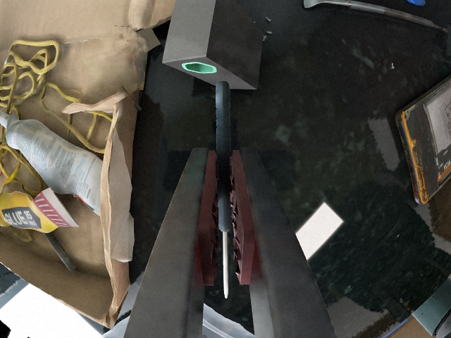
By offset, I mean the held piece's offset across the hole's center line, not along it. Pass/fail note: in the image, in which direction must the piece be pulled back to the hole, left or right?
Left

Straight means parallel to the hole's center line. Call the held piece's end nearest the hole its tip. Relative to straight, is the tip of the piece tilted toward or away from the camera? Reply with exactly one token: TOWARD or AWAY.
AWAY

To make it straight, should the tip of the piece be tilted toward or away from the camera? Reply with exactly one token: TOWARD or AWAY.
TOWARD

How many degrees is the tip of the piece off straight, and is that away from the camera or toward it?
3°, away from the camera

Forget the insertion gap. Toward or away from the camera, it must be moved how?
Away from the camera

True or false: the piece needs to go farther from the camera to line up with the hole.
True

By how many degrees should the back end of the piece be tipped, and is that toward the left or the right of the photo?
8°, toward the left.

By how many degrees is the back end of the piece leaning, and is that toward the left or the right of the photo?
8°, toward the right.
